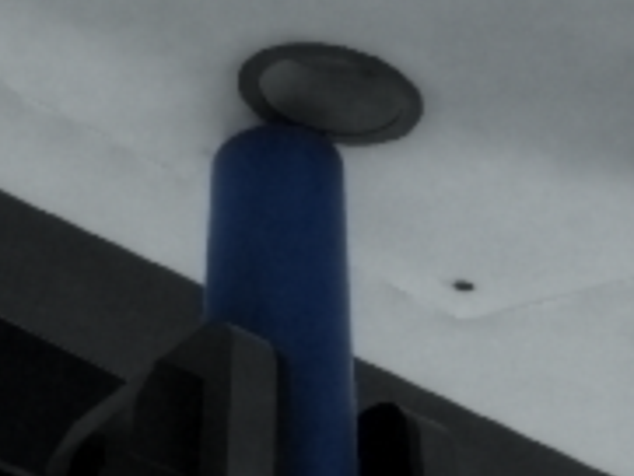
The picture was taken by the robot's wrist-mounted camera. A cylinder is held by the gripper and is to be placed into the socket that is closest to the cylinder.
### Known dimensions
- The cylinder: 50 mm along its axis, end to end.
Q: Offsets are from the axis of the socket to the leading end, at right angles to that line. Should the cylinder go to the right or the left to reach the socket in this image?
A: The right
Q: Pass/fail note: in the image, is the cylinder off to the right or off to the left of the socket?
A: Off to the left
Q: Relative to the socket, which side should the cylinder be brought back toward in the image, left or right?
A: Right
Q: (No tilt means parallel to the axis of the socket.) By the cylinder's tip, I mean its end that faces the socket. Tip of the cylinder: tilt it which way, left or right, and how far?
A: 10° to the right
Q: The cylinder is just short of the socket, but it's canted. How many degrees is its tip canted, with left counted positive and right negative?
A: +10°
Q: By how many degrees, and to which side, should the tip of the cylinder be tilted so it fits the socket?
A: 10° to the right
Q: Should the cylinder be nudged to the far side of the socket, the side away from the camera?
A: No
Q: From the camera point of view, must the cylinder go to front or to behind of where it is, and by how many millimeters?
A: To front, 10 mm
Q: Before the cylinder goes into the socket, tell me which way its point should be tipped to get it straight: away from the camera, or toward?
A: Toward
